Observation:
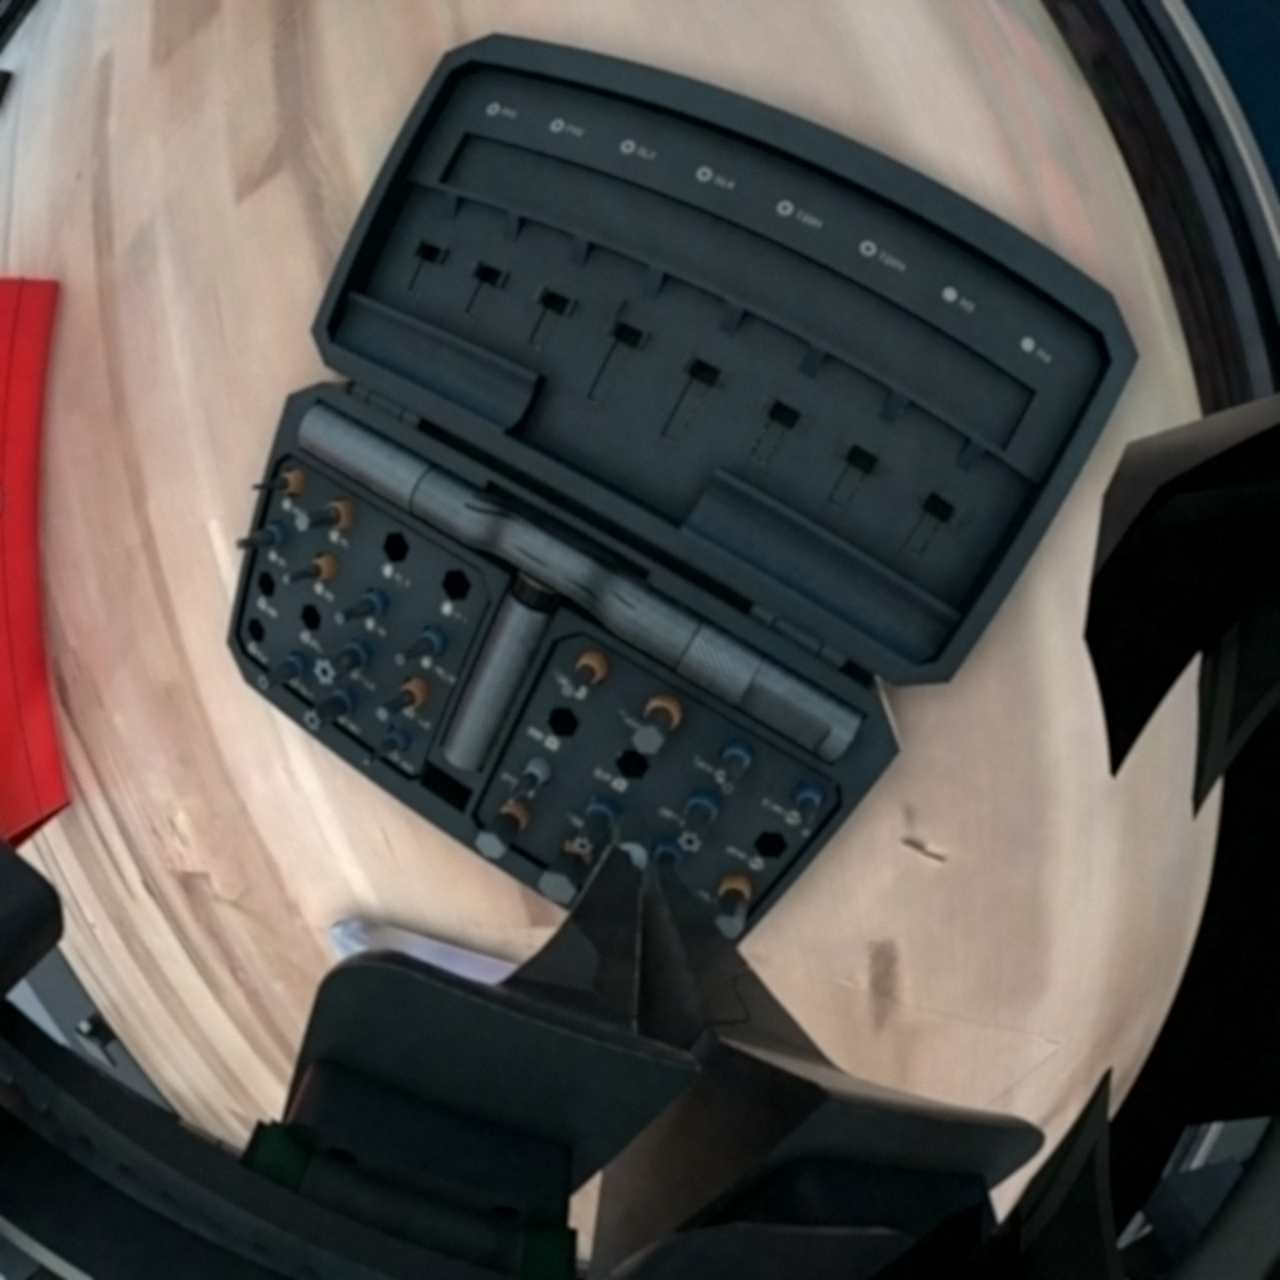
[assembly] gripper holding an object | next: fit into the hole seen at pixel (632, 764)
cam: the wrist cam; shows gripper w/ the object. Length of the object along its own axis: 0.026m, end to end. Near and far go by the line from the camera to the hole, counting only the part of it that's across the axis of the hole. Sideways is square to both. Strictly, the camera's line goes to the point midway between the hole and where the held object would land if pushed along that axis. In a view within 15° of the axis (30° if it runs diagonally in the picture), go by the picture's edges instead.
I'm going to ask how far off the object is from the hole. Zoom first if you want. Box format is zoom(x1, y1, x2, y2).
zoom(560, 720, 720, 880)
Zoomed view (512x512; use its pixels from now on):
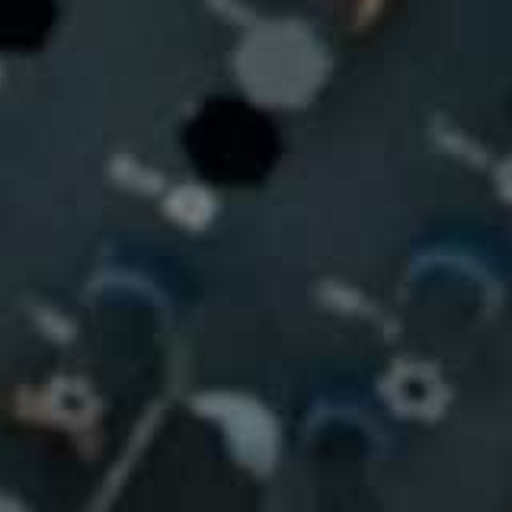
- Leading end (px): [228, 337]
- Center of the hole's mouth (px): [232, 142]
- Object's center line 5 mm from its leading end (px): [226, 386]
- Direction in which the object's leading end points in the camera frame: [0.01, -0.36, 0.93]
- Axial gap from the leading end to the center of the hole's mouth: 17.4 mm
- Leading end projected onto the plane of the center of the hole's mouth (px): [296, 206]
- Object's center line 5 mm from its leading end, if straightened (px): [206, 379]
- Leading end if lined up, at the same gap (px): [156, 266]

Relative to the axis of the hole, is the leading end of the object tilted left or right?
Left

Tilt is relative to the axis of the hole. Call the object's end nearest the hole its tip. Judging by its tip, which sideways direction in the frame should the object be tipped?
Right

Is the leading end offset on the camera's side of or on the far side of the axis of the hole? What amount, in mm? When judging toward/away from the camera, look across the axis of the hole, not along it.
2.0 mm to the far side

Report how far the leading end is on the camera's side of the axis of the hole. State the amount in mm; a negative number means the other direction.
-2.0

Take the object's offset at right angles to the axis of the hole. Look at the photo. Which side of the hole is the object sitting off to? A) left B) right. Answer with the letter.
B

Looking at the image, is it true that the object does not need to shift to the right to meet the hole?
Yes
